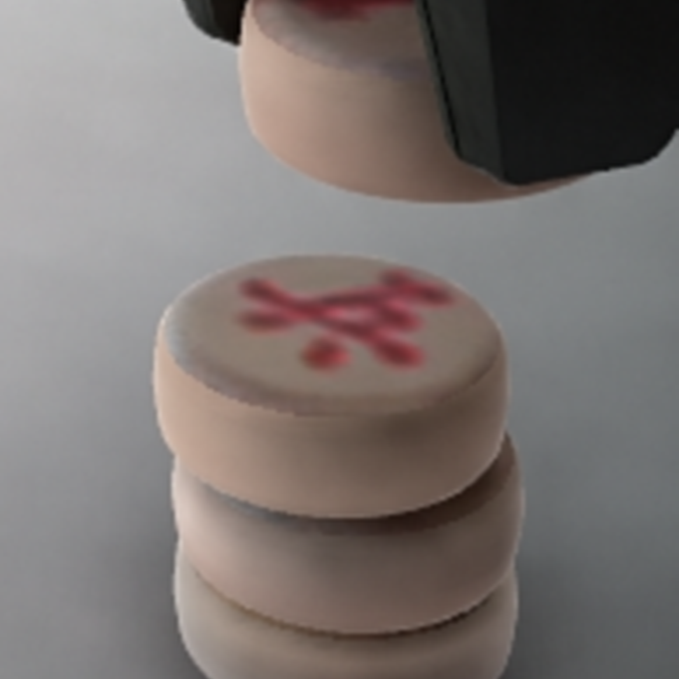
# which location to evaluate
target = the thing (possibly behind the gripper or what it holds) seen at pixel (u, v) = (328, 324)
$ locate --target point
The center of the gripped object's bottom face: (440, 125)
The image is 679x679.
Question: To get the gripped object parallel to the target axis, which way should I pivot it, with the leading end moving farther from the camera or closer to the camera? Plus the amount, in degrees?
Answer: 1 deg closer

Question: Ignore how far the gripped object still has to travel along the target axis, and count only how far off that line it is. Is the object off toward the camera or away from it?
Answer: toward

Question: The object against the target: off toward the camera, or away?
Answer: toward the camera

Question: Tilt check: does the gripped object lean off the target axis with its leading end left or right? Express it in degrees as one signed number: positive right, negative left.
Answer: 1

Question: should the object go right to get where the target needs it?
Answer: no

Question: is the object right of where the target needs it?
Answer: yes
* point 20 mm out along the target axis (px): (331, 91)
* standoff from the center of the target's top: 23 mm
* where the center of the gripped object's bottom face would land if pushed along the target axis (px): (432, 406)
